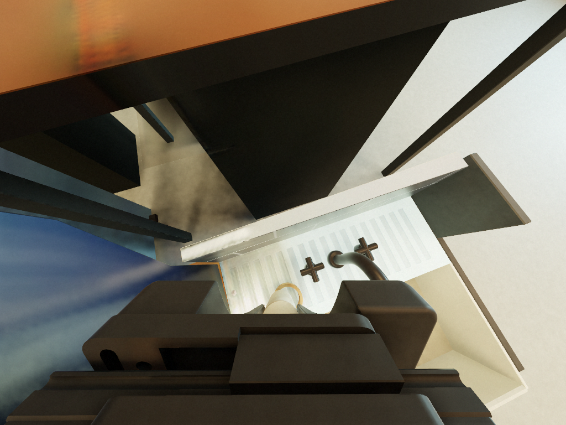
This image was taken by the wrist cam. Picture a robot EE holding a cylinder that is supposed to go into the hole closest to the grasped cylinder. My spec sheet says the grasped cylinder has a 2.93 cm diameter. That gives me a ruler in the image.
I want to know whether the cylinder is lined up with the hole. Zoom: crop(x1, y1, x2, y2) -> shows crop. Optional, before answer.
crop(230, 260, 330, 360)
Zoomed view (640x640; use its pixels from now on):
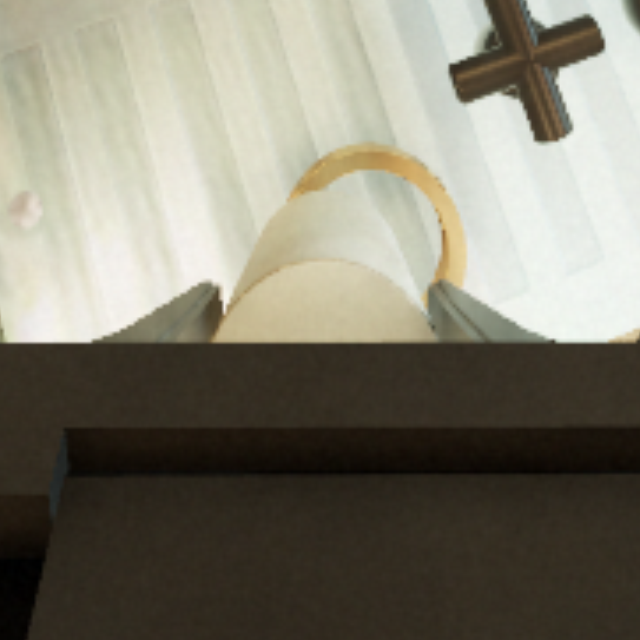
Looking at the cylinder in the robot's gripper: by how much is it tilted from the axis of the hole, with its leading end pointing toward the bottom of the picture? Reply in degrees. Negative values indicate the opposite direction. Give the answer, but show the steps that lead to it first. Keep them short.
Leading end at (326, 273)
50 mm back along its center line: (325, 329)
If it were straight, that would be at (326, 352)
The difference has a component of 23.0 px toward the top of the picture
At about 7.66 px/mm, that's 23.0 / 7.66 = 3.0 mm
Its tail end leans asin(3.0 / 50) = 3° that way, so its leading end points toward the bottom of the picture
=> 3
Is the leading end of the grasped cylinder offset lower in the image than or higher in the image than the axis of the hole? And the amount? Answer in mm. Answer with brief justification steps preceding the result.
Leading end at (326, 273), hole at (372, 253)
Gap along the axis ≈ 20.8 mm
Pushed straight in, it lands at (326, 250)
Its miss has a component of 3.5 px toward the top of the picture
Scale that way ≈ 5.23 px/mm
Offset = 3.5 / 5.23 = 0.7 mm
=> higher, 0.7 mm
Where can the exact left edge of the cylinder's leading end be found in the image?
(250, 273)
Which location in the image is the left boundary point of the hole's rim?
(295, 253)
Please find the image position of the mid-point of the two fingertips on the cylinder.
(316, 308)
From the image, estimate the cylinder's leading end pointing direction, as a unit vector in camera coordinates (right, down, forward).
[-0.01, 0.35, 0.94]
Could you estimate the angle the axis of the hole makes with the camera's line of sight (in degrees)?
11°
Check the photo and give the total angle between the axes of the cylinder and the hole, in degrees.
3°
